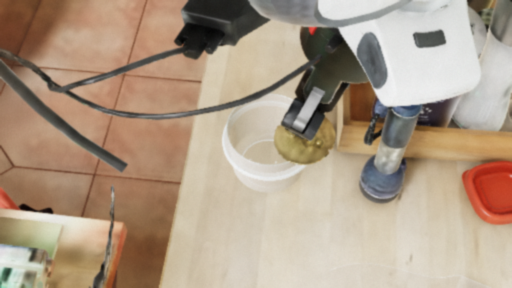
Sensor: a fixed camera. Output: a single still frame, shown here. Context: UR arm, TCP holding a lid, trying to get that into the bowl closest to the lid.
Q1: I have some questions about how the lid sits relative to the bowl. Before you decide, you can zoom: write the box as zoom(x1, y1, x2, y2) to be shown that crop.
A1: zoom(190, 0, 470, 280)
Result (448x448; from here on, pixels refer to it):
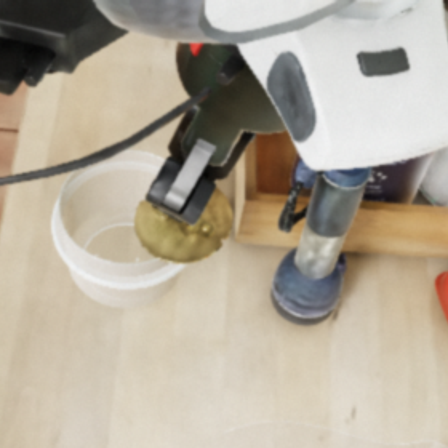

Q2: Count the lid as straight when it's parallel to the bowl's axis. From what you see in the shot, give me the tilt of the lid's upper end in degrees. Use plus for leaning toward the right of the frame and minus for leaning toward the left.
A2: -8°

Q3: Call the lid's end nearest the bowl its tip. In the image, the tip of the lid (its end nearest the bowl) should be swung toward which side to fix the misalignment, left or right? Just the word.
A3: left

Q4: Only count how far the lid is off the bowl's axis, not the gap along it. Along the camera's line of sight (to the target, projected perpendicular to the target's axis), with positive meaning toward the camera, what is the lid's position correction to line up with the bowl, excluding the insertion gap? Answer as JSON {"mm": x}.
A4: {"mm": -12.4}

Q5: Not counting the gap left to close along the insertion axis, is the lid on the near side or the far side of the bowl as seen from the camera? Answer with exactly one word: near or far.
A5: near

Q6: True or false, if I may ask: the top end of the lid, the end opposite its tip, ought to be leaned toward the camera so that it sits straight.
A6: False
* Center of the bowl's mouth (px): x=127, y=205
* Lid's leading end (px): x=183, y=220
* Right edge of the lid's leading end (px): x=233, y=220
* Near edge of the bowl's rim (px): x=122, y=263
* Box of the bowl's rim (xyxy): [59, 151, 195, 263]
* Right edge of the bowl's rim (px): x=195, y=209
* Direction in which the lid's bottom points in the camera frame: [0.14, 0.50, 0.86]
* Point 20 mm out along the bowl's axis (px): x=127, y=186
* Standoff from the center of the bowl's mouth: 5.8 mm
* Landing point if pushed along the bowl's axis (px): x=182, y=225
